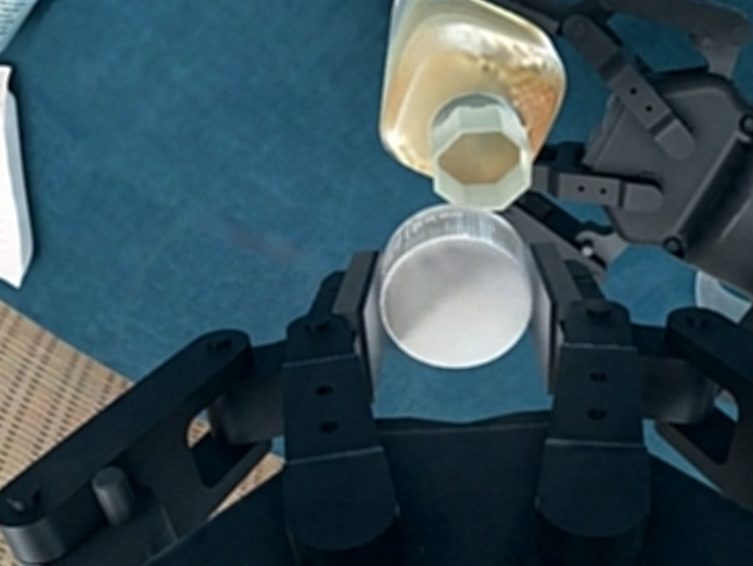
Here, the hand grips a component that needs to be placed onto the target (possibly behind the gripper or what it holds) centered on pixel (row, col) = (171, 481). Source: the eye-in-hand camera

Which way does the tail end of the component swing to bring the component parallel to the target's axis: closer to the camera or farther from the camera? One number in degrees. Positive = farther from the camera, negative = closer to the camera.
14
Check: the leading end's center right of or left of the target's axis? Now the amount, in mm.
left, 9.9 mm
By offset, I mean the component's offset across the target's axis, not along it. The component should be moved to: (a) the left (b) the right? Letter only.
b
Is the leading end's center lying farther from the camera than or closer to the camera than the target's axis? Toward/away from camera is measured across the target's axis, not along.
farther
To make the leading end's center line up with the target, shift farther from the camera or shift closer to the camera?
closer
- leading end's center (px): (455, 271)
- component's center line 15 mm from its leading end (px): (456, 301)
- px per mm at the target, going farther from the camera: 2.9
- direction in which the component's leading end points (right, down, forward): [0.00, -0.43, 0.90]
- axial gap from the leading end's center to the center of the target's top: 38.0 mm
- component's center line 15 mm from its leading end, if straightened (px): (458, 313)
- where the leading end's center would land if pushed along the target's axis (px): (449, 187)
